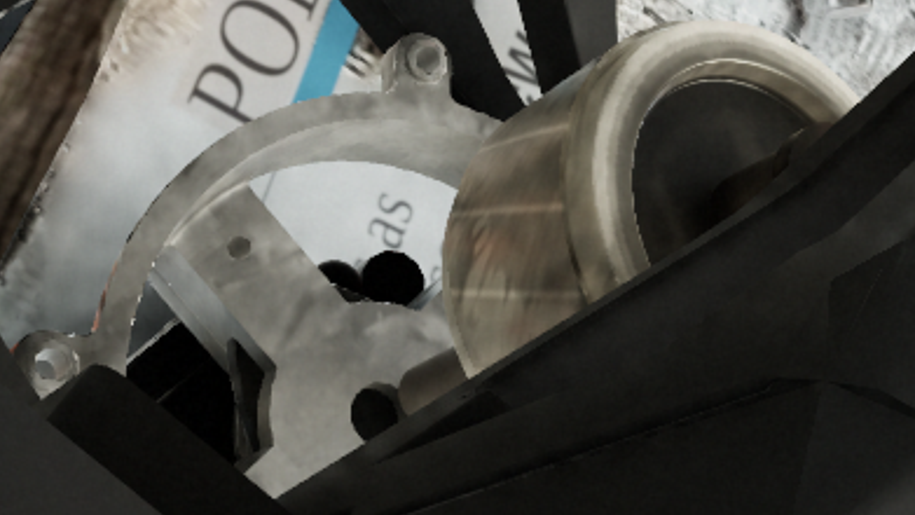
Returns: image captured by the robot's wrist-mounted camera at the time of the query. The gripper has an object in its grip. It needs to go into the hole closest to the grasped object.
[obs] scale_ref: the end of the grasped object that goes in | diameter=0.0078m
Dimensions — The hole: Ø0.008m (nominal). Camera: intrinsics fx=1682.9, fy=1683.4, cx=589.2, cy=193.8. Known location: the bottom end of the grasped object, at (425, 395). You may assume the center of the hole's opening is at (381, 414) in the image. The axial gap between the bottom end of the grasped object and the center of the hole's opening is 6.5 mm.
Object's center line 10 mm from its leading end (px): (466, 375)
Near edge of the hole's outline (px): (353, 426)
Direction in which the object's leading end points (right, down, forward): [-0.57, 0.34, 0.75]
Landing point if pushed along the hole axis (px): (405, 403)

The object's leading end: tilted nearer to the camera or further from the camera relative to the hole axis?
Nearer

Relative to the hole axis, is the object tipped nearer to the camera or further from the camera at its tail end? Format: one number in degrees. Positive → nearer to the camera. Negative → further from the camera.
-7

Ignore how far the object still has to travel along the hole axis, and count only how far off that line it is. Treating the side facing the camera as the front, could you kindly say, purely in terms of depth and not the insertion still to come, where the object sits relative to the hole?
Behind it

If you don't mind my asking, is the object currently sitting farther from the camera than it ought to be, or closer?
farther
